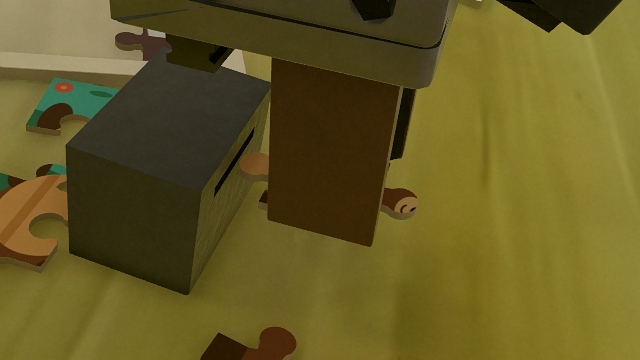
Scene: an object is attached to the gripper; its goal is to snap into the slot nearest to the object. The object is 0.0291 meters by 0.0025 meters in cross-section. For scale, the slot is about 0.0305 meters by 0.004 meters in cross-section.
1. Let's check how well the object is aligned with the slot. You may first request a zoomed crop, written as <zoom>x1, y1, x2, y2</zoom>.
<zoom>150, 10, 500, 360</zoom>
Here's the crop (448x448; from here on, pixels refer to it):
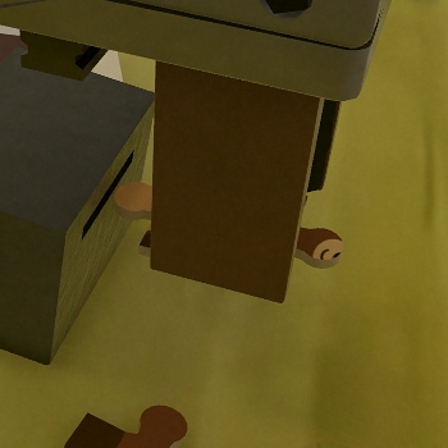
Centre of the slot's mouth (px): x=109, y=192
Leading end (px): x=115, y=195
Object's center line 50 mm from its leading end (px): x=342, y=253
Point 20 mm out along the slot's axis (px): x=196, y=222
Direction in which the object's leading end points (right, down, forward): [-0.96, -0.24, 0.16]
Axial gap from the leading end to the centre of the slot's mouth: 1.5 mm
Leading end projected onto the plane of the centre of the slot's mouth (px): x=109, y=193
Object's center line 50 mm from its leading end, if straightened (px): x=336, y=271
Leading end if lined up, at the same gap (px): x=115, y=194
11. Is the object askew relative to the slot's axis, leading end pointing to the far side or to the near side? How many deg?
Far side, 4°
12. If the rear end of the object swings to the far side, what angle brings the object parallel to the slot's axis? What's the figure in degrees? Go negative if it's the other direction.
4
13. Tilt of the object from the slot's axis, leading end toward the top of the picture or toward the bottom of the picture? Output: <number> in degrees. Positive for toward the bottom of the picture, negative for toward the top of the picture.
4
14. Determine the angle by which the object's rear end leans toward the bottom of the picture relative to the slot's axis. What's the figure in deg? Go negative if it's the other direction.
-4
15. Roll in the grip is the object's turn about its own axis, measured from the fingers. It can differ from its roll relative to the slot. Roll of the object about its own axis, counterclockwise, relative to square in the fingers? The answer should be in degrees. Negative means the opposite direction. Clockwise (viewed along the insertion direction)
1
